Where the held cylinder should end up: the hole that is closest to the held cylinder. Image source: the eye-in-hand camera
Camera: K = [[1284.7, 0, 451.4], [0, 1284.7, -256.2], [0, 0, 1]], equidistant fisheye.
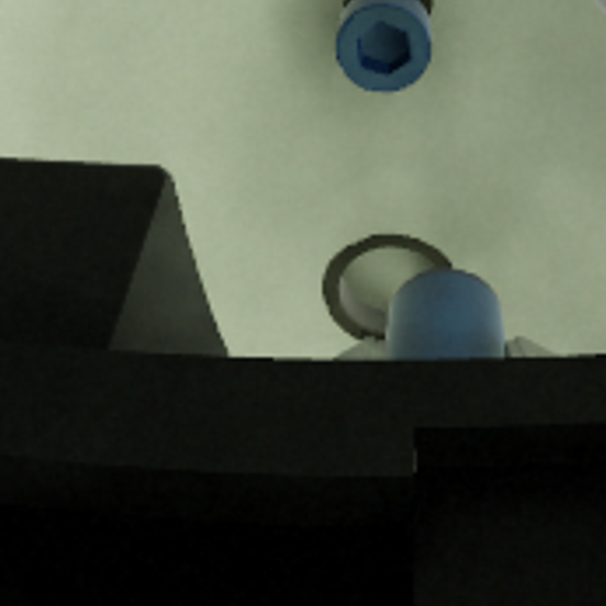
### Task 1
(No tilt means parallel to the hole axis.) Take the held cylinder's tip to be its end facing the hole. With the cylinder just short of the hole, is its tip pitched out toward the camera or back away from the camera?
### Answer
Back away from the camera
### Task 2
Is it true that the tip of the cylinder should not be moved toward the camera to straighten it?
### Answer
No
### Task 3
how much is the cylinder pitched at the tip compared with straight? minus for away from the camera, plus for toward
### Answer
-5°
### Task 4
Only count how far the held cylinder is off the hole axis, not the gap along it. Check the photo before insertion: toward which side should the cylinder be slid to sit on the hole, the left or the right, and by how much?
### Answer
The left, 8.1 mm
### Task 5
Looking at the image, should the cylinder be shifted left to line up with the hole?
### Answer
Yes
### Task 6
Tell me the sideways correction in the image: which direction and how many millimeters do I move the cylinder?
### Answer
Left, 8.1 mm
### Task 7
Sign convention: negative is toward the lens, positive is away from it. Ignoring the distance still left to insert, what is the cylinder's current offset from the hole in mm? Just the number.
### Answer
-8.6
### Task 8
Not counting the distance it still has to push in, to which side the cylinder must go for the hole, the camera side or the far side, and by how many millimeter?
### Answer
To the far side, 8.6 mm.
